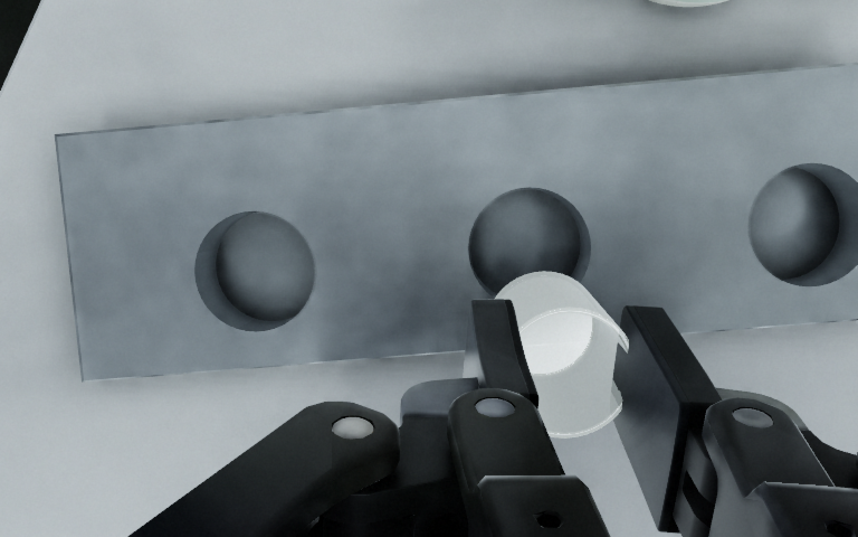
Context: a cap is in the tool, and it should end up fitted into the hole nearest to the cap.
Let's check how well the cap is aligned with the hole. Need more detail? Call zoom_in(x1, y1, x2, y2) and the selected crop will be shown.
zoom_in(330, 137, 730, 537)
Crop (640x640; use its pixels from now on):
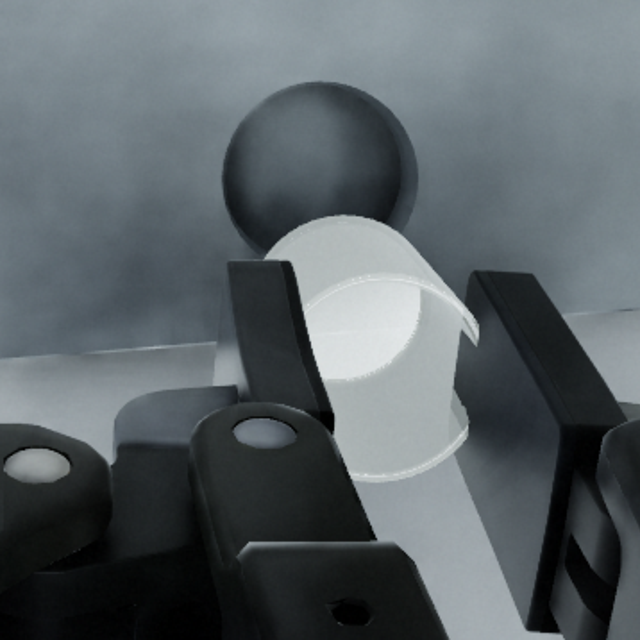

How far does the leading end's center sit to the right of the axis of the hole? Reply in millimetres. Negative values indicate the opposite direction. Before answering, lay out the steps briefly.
Leading end at (339, 301), hole at (320, 179)
Gap along the axis ≈ 4.4 mm
Pushed straight in, it lands at (336, 297)
Its miss has a component of 17.6 px to the right
Scale that way ≈ 7.9 px/mm
Offset = 17.6 / 7.9 = 2.2 mm
Answer: 2.2

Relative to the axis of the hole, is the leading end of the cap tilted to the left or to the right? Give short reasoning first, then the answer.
Leading end at (339, 301)
20 mm back along its center line: (367, 353)
If it were straight, that would be at (354, 324)
The difference has a component of 13.0 px to the right
At about 8.99 px/mm, that's 13.0 / 8.99 = 1.4 mm
Its rear end leans asin(1.4 / 20) = 4° that way, so its leading end points to the left
Answer: left

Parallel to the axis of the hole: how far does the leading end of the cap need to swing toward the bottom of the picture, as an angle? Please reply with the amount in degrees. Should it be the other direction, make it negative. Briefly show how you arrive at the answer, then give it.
Leading end at (339, 301)
20 mm back along its center line: (367, 353)
If it were straight, that would be at (354, 324)
The difference has a component of 29.6 px toward the bottom of the picture
At about 8.88 px/mm, that's 29.6 / 8.88 = 3.3 mm
Its rear end leans asin(3.3 / 20) = 9° that way, so its leading end points toward the top of the picture
Answer: 9

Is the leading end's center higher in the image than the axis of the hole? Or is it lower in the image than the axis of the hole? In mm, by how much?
15.0 mm lower

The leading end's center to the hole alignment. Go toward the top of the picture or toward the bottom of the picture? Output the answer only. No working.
up

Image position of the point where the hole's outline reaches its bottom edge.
(319, 276)

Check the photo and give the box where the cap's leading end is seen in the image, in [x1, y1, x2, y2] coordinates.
[248, 213, 430, 387]

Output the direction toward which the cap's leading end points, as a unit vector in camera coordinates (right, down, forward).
[-0.04, -0.24, 0.97]

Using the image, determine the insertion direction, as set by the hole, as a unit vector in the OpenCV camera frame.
[0.03, -0.07, 1.00]

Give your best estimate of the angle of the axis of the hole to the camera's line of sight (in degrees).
5
